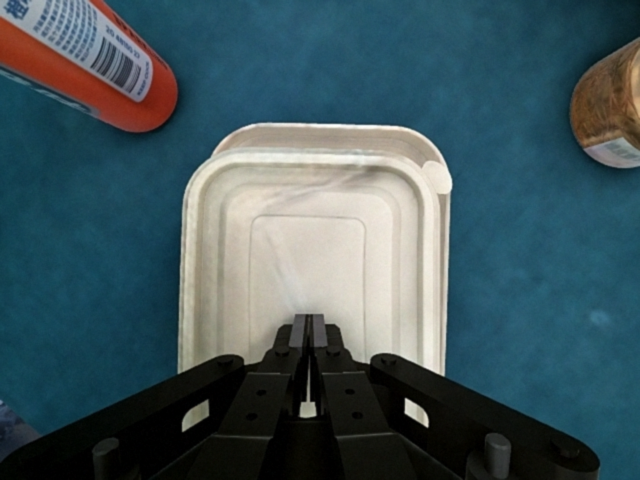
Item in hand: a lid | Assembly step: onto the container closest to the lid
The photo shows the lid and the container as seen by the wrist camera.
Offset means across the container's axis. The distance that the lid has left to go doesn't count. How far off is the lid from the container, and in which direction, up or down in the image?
14 mm down
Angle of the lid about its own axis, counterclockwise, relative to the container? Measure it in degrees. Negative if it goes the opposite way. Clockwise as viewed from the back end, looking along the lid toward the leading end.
-1
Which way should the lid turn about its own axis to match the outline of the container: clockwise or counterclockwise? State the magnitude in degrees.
counterclockwise, 1 degree
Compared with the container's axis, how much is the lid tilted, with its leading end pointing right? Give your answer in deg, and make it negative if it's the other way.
-1
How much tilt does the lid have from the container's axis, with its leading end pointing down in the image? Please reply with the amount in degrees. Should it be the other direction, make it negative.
3
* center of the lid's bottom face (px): (314, 329)
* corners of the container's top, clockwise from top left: (205, 121), (453, 127), (439, 466), (201, 461)
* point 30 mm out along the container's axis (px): (326, 311)
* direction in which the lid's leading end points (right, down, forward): [-0.03, 0.02, 1.00]
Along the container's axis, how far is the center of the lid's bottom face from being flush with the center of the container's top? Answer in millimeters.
Can't tell exactly when looking along the axis: roughly 7 to 26 mm. A side view would settle it.
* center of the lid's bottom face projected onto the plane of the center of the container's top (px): (314, 323)
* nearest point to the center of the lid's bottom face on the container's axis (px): (325, 302)
